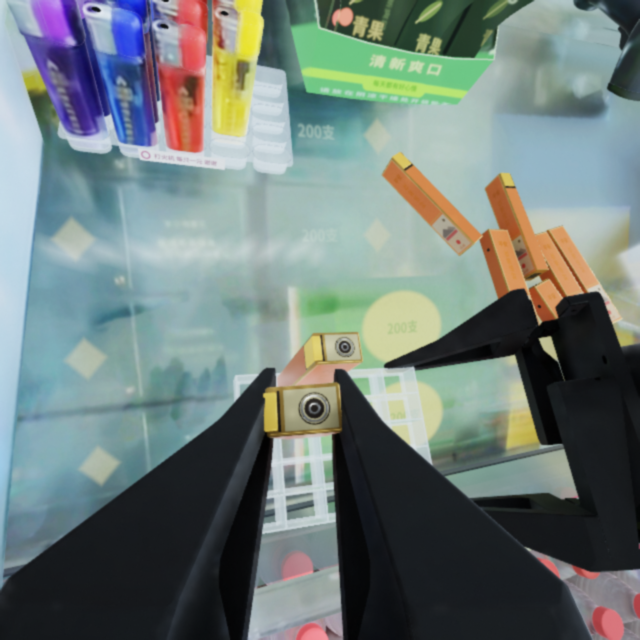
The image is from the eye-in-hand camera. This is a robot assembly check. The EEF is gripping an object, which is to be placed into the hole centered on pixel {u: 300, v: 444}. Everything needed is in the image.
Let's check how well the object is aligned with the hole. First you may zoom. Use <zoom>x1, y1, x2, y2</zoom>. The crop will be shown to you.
<zoom>250, 350, 410, 510</zoom>
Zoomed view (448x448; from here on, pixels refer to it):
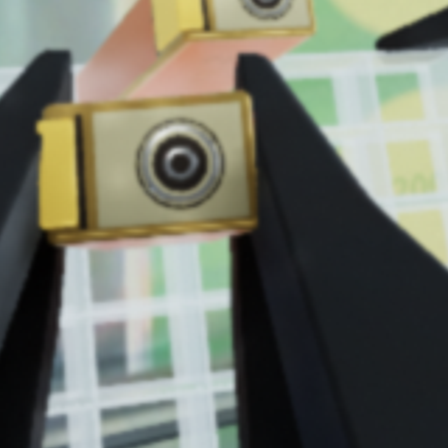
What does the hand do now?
Swing the object's tail end 13.9 deg right and 4.1 deg toward the top of the picture, pivoting on its leading end. Move the object 0.4 cm right and 0.7 cm toward the bottom of the picture. Then push it straight in.
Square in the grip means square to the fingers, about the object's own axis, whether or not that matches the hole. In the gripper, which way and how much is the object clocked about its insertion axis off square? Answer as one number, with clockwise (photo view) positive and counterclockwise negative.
-5.8°
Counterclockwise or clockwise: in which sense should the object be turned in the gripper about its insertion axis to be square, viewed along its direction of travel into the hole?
Clockwise
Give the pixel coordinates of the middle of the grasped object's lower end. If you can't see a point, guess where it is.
(155, 207)
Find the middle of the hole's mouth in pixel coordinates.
(142, 264)
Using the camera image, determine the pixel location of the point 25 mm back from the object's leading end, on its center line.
(154, 199)
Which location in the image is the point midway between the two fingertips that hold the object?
(153, 96)
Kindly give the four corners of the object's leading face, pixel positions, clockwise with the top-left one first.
(96, 174), (209, 165), (216, 241), (100, 251)
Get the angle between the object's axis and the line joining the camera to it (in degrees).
2.4
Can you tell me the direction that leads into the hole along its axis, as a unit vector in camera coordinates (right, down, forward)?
[-0.27, 0.35, 0.90]
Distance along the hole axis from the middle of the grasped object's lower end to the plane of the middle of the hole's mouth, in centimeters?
Can't tell exactly when looking along the axis: roughly 1.8 to 3.9 cm. A look from the side would help.
